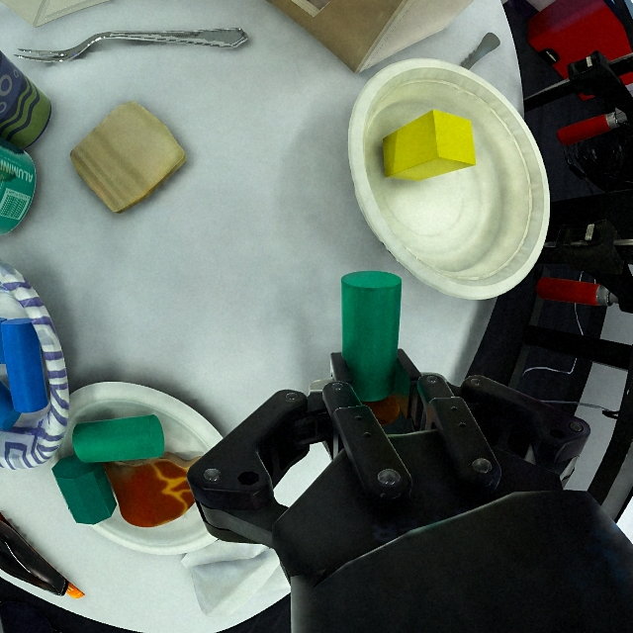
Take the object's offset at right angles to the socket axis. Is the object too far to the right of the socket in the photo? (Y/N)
N
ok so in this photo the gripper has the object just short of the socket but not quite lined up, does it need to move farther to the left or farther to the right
farther to the right
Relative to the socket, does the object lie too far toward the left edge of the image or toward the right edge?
It lies too far toward the left edge.
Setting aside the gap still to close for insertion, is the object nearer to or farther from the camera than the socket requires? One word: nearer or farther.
farther
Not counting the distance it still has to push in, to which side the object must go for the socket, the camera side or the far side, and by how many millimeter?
To the camera side, 8.1 mm.
